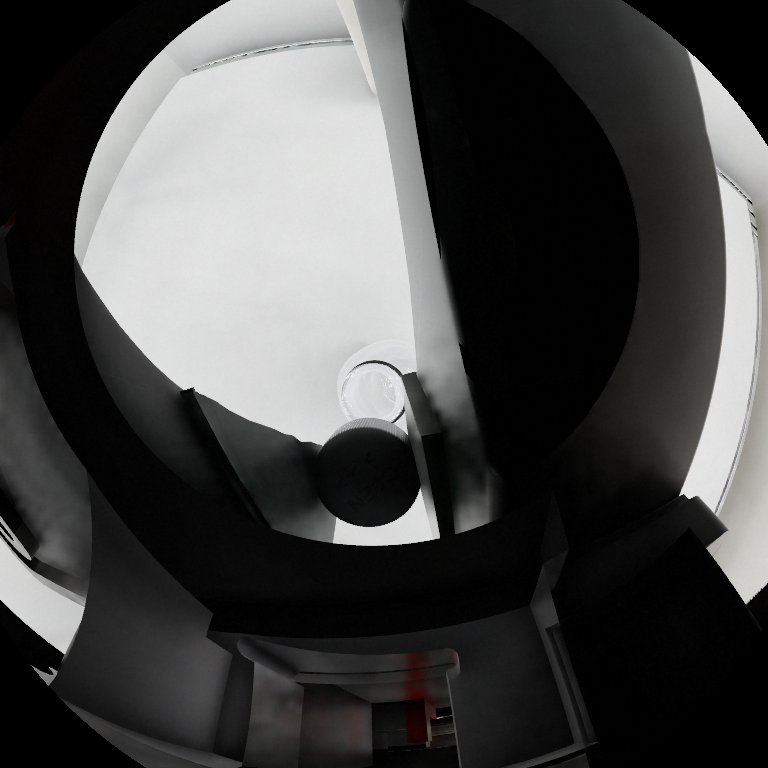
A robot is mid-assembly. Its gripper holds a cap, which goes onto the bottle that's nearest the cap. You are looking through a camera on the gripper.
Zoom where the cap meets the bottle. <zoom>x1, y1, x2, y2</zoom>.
<zoom>260, 300, 520, 560</zoom>
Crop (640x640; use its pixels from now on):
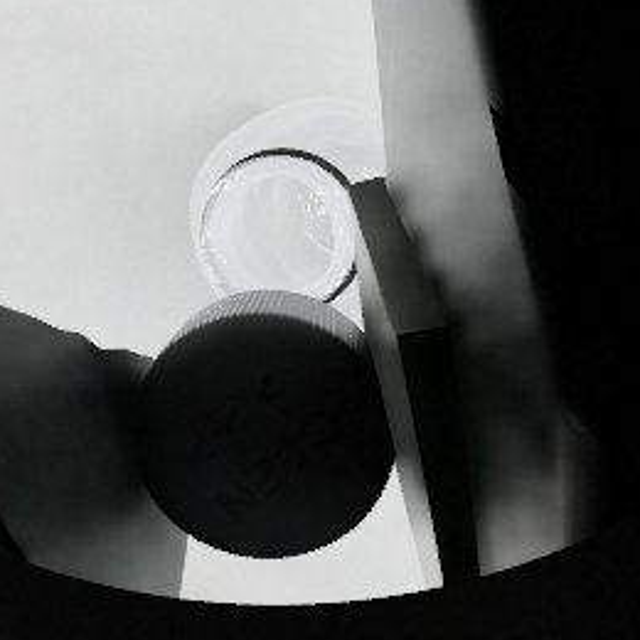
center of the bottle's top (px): (267, 239)
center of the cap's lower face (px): (270, 406)
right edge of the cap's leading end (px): (390, 406)
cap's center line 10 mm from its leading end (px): (263, 434)
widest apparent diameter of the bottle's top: 152 px
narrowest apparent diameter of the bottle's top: 147 px
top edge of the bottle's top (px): (267, 162)
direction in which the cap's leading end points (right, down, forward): [0.04, -0.07, 1.00]
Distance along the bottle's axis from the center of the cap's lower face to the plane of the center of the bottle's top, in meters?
Can't tell exactly when looking along the axis: probably 0.0200 to 0.0330 m. A look from the side would settle it.
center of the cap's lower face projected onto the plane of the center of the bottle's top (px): (305, 351)
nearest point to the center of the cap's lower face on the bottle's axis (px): (219, 259)
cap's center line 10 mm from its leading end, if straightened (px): (254, 431)
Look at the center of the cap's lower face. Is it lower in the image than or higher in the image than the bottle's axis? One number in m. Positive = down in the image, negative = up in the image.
+0.0184
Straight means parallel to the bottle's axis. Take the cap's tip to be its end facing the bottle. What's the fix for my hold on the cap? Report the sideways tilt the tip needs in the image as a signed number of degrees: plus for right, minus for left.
6°
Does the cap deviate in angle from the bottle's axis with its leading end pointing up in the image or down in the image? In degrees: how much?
2 deg up
